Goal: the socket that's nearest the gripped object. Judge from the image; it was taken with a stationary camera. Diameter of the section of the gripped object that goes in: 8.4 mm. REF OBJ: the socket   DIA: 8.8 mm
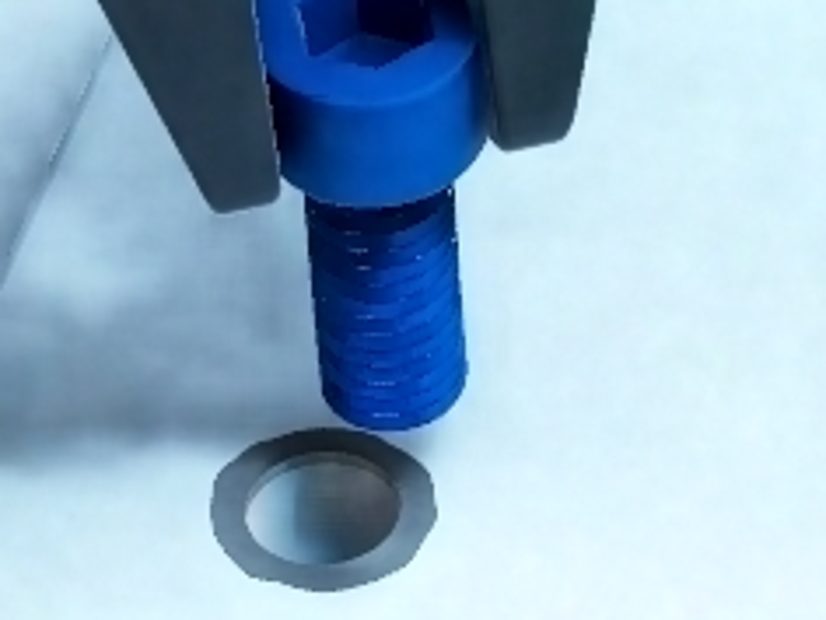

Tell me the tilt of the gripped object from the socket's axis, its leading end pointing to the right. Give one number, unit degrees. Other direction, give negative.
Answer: 0
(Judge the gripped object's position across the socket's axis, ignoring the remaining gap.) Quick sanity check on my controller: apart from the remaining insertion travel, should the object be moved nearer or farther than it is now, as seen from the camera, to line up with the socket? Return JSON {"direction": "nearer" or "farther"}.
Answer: {"direction": "nearer"}
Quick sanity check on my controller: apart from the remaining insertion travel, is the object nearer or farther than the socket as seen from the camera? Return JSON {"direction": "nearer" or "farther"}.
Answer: {"direction": "farther"}
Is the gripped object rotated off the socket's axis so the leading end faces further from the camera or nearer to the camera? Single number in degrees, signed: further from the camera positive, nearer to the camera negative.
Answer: 3
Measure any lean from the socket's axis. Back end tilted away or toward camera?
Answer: toward
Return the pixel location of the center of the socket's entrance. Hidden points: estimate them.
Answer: (323, 508)
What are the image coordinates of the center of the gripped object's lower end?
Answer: (394, 384)
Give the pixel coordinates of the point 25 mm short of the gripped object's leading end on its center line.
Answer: (369, 69)
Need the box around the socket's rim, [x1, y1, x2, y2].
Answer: [245, 452, 401, 564]
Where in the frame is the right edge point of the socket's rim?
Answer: (401, 501)
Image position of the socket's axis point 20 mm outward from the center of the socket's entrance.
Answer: (300, 252)
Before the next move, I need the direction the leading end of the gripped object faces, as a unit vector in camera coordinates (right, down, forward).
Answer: [0.06, 0.64, 0.77]
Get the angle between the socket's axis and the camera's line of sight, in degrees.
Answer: 44°
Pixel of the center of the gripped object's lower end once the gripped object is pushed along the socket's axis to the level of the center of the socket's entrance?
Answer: (399, 450)
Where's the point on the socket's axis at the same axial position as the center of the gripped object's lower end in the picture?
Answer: (317, 442)
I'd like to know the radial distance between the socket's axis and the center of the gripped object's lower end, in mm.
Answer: 6.1 mm
